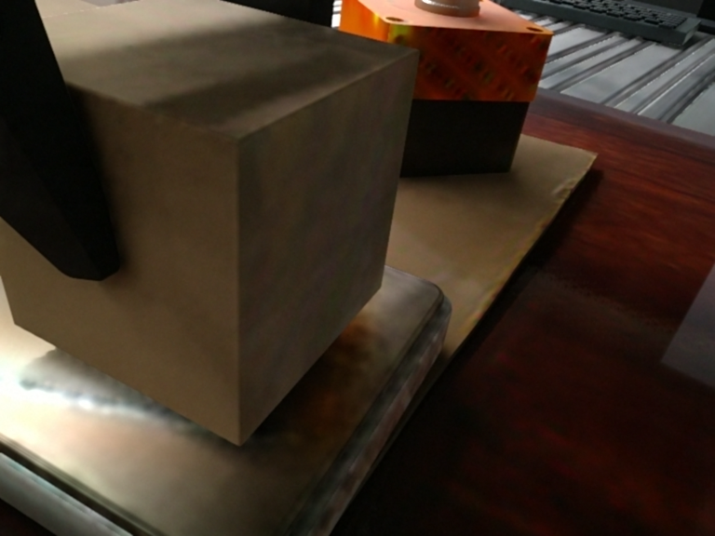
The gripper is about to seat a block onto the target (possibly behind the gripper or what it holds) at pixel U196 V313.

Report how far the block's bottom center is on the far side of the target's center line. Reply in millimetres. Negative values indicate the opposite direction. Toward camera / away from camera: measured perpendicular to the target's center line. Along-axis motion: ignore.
-6.1
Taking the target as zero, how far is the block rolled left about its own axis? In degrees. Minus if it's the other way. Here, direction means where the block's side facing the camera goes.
0.9
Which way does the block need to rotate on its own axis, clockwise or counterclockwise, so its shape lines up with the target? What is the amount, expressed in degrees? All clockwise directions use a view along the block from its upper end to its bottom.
Counterclockwise, 0.9 degrees
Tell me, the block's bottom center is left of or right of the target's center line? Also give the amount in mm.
Right, 4.2 mm
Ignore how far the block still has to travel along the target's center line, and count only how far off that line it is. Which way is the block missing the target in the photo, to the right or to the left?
It's missing it to the right.
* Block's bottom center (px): (214, 304)
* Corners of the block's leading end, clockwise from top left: (13, 325), (197, 214), (381, 287), (240, 448)
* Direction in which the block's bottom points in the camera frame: [-0.11, 0.81, 0.57]
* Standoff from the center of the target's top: 7.2 mm
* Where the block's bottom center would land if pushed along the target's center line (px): (214, 328)
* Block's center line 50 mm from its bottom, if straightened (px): (211, 95)
